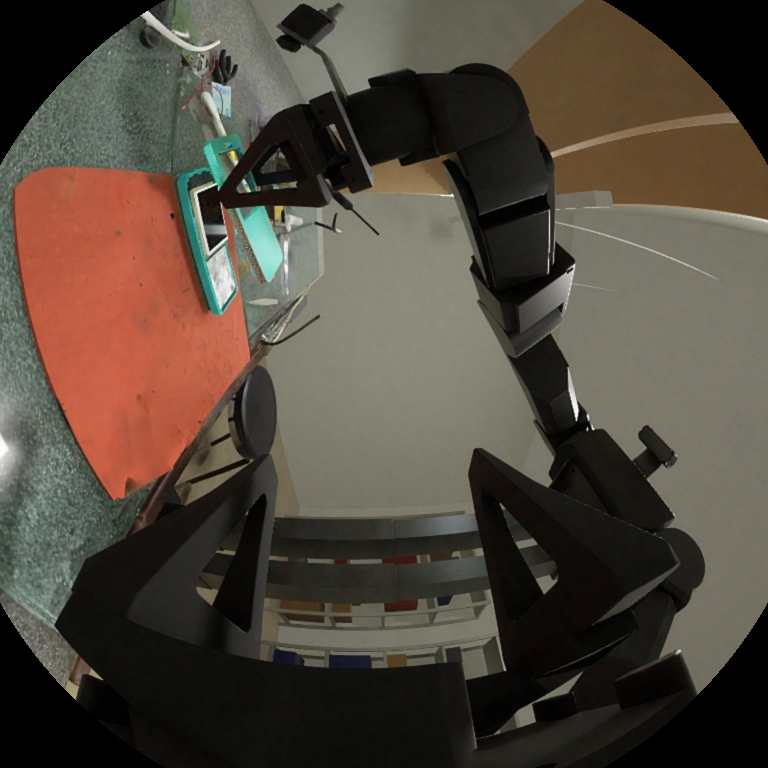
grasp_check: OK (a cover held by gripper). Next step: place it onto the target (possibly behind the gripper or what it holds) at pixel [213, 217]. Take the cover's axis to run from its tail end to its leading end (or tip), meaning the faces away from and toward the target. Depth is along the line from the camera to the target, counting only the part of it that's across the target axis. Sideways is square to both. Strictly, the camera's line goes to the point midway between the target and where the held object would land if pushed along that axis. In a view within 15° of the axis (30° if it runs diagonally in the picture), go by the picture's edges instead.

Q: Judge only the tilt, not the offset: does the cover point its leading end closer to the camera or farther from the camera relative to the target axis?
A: farther
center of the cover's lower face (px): [241, 211]
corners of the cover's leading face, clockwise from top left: [200, 151], [230, 142], [275, 259], [258, 287]
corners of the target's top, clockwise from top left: [195, 191], [217, 182], [228, 238], [209, 255]
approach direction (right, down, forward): [-1.00, 0.02, -0.04]
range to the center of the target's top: 27.5 cm
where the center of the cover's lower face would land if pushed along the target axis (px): [212, 217]
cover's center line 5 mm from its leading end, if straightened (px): [247, 210]
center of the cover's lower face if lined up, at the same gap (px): [242, 211]
